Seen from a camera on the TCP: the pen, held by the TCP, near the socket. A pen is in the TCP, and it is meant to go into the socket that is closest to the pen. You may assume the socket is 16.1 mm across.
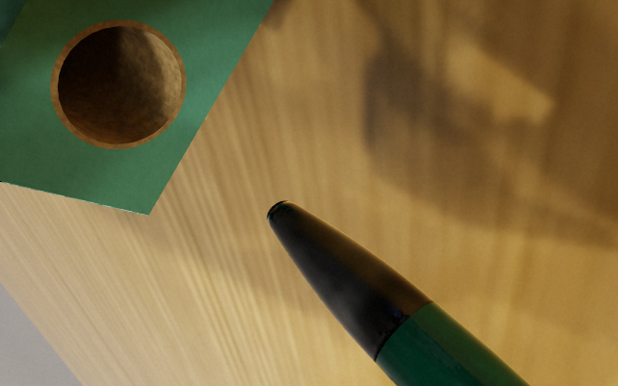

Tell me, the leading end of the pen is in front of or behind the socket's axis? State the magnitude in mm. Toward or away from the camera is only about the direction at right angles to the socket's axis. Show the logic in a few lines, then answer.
Leading end at [276, 209], socket at [125, 88]
Gap along the axis ≈ 28.9 mm
Pushed straight in, it lands at [109, 100]
Its miss has a component of 6.1 px toward the viewer
Scale that way ≈ 7.49 px/mm
Offset = 6.1 / 7.49 = 0.8 mm
So: 0.8 mm in front
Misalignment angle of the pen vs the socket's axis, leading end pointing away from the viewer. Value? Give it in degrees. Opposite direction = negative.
0
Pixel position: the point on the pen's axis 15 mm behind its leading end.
[361, 290]
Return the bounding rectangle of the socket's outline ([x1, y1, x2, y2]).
[58, 26, 181, 143]
